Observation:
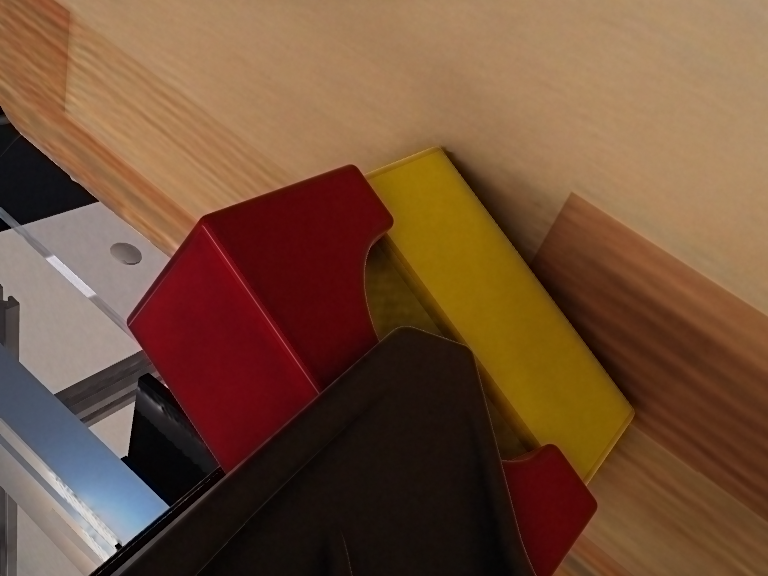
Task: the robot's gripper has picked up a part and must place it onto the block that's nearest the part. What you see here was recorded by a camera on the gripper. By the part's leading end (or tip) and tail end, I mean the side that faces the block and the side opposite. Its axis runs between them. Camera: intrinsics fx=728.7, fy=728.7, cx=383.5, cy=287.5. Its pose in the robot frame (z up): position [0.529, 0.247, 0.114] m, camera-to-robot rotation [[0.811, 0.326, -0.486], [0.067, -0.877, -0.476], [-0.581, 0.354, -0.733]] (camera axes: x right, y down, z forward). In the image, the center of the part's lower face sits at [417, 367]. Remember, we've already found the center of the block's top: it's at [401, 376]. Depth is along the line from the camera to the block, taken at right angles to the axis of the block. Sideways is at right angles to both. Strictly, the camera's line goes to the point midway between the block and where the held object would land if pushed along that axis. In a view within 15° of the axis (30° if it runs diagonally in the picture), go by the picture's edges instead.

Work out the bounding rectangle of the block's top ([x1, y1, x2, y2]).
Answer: [257, 179, 578, 550]

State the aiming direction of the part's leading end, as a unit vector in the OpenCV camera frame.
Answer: [0.60, -0.35, 0.73]

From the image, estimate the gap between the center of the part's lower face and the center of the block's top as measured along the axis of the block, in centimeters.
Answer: 0.16

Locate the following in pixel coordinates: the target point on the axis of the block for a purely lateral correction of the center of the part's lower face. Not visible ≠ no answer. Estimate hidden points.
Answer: [396, 380]

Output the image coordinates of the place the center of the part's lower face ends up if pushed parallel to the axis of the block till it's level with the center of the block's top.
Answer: [422, 363]

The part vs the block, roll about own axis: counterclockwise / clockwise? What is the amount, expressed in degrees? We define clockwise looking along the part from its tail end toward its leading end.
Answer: 0 degrees

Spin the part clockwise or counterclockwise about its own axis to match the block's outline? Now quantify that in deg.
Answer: 0 degrees

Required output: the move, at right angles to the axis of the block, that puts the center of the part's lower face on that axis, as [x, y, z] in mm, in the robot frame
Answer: [-3.6, -4.3, 0.0]

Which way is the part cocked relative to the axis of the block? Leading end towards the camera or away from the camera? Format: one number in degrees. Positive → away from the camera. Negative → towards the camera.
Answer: -1

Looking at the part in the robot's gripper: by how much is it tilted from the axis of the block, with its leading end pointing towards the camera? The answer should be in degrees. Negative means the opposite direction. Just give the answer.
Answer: 1

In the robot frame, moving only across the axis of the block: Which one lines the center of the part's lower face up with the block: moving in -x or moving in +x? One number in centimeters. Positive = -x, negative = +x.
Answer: 0.36

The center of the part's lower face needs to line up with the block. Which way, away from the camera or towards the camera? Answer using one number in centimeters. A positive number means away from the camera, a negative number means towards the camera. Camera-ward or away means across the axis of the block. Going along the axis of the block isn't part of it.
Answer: 0.56

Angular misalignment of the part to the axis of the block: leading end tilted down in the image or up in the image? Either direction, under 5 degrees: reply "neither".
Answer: neither

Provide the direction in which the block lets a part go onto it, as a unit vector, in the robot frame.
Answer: [0.00, 0.00, -1.00]

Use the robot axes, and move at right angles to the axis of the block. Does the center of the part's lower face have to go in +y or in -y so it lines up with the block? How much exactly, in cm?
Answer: 0.43 cm -y

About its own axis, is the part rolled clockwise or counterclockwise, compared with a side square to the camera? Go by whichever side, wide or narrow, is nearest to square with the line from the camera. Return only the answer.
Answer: clockwise

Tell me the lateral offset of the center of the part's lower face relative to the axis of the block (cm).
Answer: 0.57
